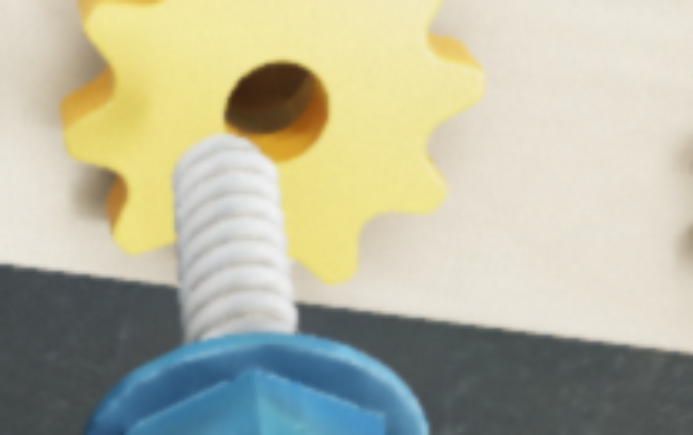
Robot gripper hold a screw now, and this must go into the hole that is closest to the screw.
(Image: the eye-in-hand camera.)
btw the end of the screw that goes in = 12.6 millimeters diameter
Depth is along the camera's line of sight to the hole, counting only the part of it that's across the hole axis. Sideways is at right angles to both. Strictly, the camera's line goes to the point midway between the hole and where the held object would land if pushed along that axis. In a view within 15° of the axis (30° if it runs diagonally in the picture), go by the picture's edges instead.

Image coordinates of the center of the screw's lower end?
x=218, y=173
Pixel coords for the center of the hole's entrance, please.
x=276, y=113
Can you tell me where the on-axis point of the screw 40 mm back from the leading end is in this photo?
x=241, y=415
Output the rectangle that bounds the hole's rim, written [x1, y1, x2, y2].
[224, 62, 328, 163]
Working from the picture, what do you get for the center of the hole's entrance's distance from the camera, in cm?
20.4 cm
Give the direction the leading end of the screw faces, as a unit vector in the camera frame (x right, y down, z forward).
[-0.03, -0.76, 0.65]
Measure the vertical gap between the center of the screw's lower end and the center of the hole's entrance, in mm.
17.4 mm
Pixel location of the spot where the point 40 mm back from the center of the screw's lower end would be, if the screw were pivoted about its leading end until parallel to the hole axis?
x=281, y=348
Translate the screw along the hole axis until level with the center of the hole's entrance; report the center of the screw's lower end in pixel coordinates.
x=197, y=114
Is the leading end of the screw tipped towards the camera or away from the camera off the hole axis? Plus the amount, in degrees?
Towards, 9°
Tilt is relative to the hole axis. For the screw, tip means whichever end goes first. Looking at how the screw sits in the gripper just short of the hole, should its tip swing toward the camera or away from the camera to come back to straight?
Its tip should swing 9° away from the camera.
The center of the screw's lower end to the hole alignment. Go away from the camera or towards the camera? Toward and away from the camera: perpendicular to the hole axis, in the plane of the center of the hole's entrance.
Away
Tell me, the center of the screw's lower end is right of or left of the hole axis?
Left
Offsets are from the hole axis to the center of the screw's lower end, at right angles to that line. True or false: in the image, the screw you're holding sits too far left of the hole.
True
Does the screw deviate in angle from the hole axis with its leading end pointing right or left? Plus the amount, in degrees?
Right, 9°
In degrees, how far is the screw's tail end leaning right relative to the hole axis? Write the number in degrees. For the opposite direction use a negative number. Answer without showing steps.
-9
